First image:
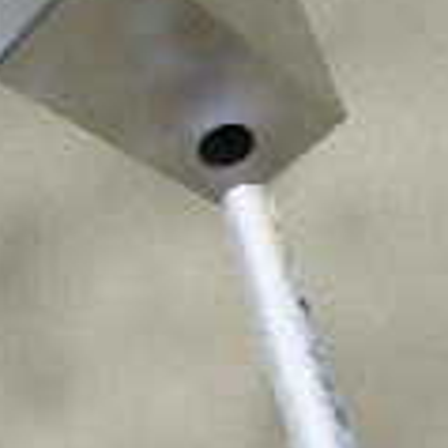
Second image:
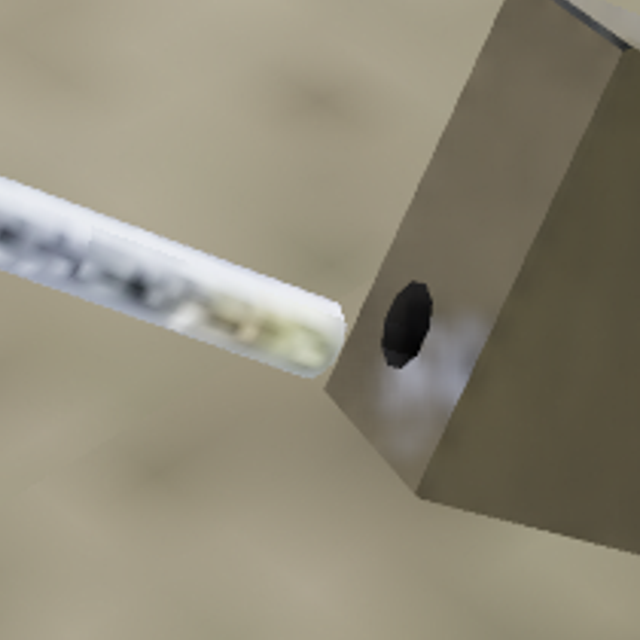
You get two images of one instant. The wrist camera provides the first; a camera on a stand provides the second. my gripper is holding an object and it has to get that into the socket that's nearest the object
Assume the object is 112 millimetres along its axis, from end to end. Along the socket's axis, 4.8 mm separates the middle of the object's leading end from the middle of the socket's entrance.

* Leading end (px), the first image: (245, 200)
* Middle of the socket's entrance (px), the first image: (226, 146)
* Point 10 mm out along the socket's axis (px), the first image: (249, 213)
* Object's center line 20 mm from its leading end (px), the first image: (287, 334)
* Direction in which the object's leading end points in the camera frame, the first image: [-0.24, -0.86, 0.45]
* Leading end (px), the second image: (325, 341)
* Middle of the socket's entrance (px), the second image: (406, 324)
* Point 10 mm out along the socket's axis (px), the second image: (295, 291)
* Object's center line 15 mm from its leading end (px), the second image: (158, 281)
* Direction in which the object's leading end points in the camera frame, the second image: [0.73, 0.33, 0.60]
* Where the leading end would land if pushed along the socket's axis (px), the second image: (378, 357)
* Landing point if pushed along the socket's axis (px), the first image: (234, 169)
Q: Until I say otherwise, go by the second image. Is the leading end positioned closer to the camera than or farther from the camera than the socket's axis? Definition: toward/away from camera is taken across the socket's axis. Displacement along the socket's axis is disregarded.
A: Farther
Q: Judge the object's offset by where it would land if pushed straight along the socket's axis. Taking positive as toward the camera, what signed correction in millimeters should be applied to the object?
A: +3 mm
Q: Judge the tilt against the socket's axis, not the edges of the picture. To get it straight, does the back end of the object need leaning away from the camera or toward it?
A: Away from the camera
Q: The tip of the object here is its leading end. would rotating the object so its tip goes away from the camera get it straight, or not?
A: no
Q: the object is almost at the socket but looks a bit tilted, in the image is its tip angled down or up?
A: its tip is angled down.
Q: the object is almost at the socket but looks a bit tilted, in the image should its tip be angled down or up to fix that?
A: its tip should be angled up.
